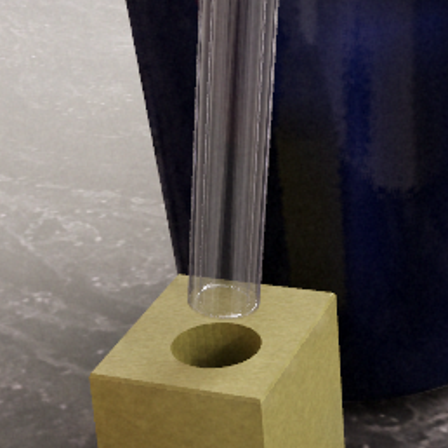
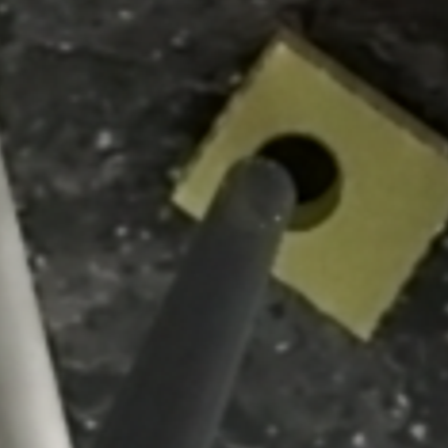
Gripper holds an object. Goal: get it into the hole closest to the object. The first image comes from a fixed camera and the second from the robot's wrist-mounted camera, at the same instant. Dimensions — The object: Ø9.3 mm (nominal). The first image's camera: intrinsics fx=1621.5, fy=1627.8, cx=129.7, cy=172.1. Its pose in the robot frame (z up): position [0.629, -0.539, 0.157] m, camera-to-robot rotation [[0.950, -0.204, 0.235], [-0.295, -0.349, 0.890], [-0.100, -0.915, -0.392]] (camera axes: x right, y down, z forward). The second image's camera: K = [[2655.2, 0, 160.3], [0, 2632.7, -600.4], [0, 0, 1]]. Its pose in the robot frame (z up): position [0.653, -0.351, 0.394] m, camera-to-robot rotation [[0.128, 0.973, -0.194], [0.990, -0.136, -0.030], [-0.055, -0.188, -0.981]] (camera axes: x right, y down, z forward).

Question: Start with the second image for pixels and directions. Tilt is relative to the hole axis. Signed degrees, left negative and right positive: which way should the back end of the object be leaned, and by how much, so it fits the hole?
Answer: +4°

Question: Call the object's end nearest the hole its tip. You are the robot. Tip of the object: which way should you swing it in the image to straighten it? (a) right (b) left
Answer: b

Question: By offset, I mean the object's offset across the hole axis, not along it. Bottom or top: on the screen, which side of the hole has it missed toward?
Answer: bottom

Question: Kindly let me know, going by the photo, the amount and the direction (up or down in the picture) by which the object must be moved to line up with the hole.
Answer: Up, 0.7 mm

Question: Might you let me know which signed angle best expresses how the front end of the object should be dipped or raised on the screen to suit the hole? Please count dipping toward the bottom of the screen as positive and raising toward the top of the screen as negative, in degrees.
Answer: +6°

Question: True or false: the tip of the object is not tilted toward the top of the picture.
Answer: False
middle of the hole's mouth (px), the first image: [216, 344]
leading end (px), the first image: [223, 301]
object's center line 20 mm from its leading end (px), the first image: [230, 161]
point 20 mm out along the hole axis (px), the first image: [203, 208]
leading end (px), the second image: [256, 194]
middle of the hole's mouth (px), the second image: [294, 182]
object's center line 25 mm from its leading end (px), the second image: [236, 243]
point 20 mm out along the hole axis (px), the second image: [293, 199]
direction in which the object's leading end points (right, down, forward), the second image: [0.12, 0.08, 0.99]
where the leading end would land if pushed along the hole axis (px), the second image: [257, 187]
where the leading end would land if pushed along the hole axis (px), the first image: [228, 360]

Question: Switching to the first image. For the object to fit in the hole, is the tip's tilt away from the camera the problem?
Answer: Yes

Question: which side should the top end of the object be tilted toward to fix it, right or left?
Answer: left
